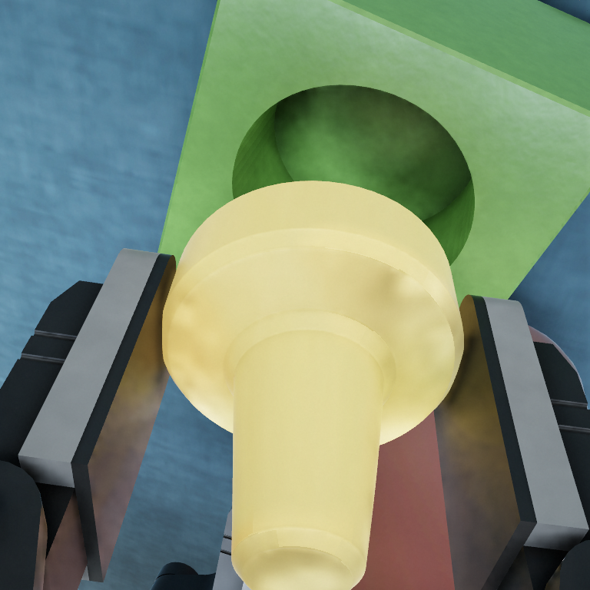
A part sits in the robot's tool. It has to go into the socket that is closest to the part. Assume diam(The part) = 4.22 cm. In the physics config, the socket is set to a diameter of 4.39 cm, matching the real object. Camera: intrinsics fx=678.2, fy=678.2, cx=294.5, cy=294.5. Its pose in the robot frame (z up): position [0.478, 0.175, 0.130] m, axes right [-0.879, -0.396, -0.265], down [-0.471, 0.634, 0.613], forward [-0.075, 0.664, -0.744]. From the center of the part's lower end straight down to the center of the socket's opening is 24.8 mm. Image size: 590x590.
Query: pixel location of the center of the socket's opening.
(349, 204)

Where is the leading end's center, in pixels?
(313, 298)

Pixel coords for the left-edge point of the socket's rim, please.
(234, 159)

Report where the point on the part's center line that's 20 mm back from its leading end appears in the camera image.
(306, 398)

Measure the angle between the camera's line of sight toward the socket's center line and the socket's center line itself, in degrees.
33

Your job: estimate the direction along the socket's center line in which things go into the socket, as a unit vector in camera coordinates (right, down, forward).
[0.26, -0.61, 0.74]

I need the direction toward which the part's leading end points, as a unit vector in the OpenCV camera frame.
[0.07, -0.65, 0.76]

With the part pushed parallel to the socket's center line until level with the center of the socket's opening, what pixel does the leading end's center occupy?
(347, 213)

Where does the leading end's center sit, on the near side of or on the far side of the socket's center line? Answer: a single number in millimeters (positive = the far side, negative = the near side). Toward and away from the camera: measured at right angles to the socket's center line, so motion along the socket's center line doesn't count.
2

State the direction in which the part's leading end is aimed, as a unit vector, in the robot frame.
[0.19, 0.07, -0.98]

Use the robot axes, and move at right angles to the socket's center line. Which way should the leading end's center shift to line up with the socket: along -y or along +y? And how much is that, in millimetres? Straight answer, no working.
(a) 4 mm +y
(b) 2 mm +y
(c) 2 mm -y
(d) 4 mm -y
c

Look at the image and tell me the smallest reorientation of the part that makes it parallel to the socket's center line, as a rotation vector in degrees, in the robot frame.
[-4, 11, 0]

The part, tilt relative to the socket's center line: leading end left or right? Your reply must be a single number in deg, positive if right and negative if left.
-11

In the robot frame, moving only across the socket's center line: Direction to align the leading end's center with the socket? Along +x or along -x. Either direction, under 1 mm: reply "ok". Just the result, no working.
ok
